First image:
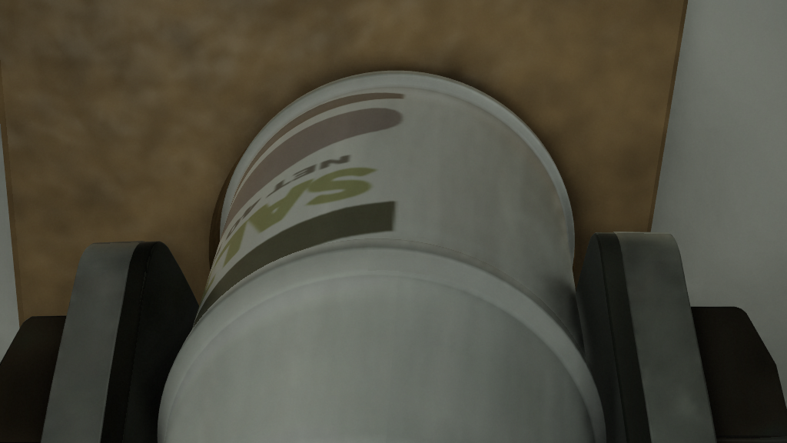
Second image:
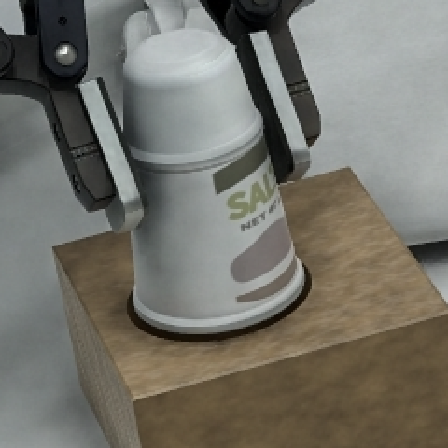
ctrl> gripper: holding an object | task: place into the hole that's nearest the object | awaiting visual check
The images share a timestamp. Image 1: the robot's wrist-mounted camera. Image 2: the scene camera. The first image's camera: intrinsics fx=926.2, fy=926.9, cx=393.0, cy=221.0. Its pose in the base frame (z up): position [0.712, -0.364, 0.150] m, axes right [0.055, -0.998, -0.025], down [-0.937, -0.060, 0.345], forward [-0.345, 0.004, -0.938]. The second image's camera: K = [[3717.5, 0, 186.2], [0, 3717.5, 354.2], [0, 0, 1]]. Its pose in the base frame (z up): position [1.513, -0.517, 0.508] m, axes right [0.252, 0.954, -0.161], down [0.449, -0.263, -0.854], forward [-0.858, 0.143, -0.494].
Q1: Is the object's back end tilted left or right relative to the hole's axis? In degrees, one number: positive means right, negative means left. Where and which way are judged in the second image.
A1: 0
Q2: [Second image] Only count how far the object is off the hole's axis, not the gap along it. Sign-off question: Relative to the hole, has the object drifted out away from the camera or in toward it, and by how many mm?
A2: In toward the camera, 4 mm
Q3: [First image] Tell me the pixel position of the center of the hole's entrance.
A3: (391, 263)
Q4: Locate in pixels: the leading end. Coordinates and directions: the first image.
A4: (396, 242)
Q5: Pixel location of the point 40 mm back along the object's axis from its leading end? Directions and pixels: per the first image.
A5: (384, 405)
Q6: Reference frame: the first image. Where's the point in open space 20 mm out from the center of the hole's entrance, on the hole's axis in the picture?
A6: (386, 330)
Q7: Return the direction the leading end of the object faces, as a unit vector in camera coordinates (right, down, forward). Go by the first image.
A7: [0.03, -0.35, 0.94]
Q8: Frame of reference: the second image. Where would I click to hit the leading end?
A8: (219, 291)
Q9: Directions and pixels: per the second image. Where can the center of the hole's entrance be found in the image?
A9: (218, 293)
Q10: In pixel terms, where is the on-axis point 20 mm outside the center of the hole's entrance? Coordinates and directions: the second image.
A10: (206, 227)
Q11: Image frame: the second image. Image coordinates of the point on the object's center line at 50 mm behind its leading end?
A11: (189, 122)
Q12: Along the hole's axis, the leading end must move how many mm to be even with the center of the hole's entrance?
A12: 3 mm
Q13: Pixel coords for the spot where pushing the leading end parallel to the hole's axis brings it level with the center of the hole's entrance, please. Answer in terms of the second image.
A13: (221, 301)
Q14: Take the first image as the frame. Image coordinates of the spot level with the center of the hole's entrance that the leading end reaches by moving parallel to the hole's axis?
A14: (397, 234)
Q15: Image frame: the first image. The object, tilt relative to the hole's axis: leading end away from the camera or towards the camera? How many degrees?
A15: 0°
